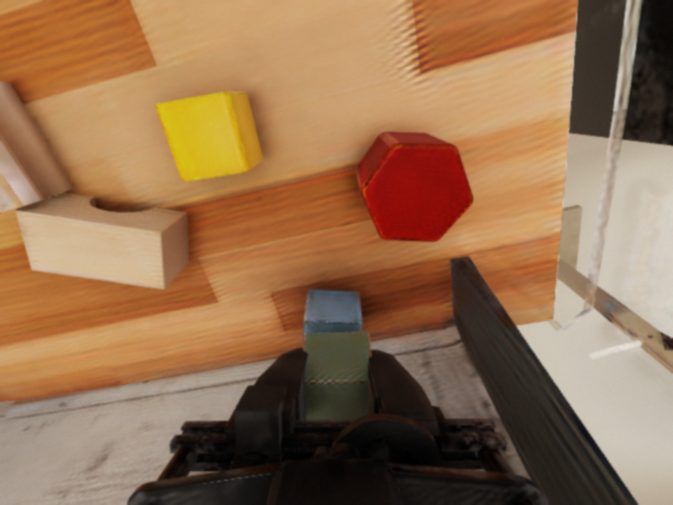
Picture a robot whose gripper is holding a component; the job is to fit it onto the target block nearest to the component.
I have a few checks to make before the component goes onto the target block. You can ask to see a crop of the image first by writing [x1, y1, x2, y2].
[250, 260, 430, 440]
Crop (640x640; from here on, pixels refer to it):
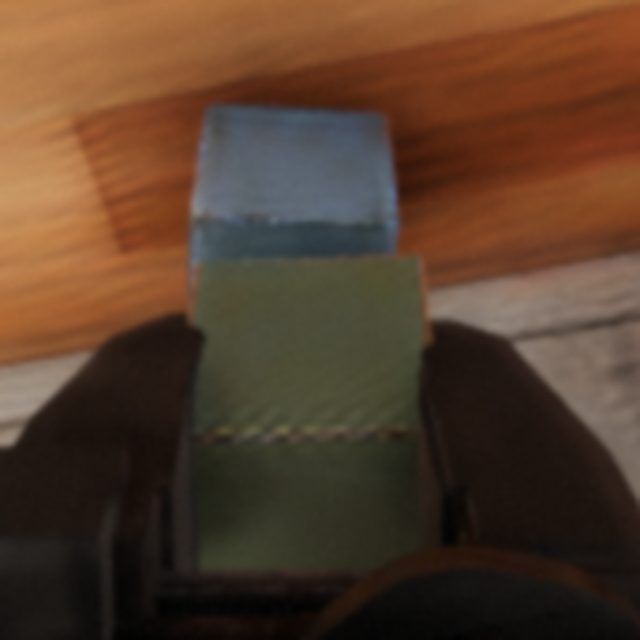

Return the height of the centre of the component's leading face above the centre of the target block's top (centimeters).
0.99 cm

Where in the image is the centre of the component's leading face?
(313, 341)

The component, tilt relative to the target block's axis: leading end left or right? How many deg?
0°

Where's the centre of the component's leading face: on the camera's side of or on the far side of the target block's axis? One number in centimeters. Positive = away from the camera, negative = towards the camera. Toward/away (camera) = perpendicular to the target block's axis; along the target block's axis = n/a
-0.21

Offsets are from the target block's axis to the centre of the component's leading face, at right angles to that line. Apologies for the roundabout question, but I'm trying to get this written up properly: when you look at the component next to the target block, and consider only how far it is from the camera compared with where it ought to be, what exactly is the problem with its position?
It's too close to the camera

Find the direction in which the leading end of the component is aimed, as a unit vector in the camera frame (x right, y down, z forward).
[0.02, -0.43, 0.90]

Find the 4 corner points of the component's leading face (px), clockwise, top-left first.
(194, 258), (422, 251), (424, 417), (213, 423)

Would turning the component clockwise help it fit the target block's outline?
Yes.

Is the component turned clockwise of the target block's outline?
No.

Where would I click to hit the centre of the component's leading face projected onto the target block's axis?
(286, 352)

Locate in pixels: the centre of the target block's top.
(288, 301)

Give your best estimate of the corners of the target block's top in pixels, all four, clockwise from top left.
(188, 213), (400, 225), (381, 383), (184, 372)

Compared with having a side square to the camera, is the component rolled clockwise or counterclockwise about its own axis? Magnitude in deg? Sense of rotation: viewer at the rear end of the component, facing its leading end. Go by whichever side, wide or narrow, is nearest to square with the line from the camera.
counterclockwise, 4°

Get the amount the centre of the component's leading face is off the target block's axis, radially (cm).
0.41 cm

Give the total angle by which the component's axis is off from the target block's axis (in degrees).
1°
